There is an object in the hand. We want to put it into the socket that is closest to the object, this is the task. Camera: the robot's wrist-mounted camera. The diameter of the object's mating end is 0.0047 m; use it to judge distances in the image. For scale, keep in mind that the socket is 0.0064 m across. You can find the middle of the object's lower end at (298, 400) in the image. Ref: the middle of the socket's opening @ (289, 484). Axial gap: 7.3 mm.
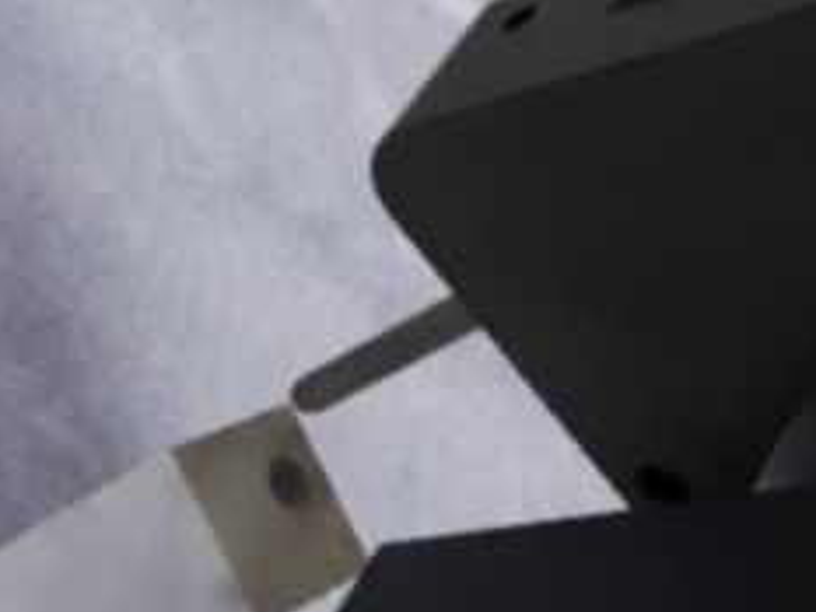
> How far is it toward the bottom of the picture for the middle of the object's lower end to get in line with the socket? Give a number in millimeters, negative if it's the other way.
+7
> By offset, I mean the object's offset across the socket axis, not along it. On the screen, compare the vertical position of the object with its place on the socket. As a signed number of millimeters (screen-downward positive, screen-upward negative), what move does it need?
+7 mm
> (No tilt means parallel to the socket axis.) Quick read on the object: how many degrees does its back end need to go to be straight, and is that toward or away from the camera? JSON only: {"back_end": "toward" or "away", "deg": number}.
{"back_end": "toward", "deg": 7}
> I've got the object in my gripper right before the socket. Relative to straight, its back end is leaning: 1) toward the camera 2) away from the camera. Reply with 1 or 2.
2
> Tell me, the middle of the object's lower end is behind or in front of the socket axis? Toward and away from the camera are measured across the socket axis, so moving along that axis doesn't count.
in front
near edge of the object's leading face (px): (289, 405)
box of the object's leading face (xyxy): [285, 381, 312, 419]
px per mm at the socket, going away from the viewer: 5.9
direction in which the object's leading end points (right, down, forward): [-0.87, 0.47, 0.18]
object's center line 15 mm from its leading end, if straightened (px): (403, 339)
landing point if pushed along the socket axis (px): (249, 429)
